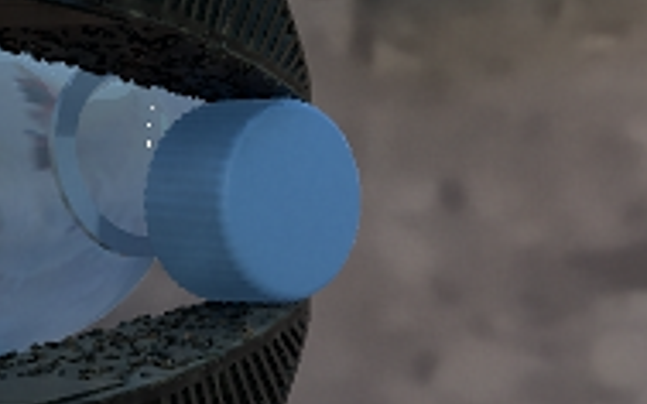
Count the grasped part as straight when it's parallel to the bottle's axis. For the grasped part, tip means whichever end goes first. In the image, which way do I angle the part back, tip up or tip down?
Tip down

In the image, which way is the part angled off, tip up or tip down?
Tip up

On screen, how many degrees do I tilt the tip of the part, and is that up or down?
5°, down

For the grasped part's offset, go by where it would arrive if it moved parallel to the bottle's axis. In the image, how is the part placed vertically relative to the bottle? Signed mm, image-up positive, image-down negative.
-9 mm

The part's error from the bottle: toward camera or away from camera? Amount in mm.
Toward camera, 1 mm.

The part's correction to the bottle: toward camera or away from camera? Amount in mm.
Away from camera, 1 mm.

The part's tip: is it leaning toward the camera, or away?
away

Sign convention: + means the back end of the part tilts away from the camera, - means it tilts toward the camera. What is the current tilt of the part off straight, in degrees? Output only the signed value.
-5

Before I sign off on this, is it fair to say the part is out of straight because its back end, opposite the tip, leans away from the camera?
No
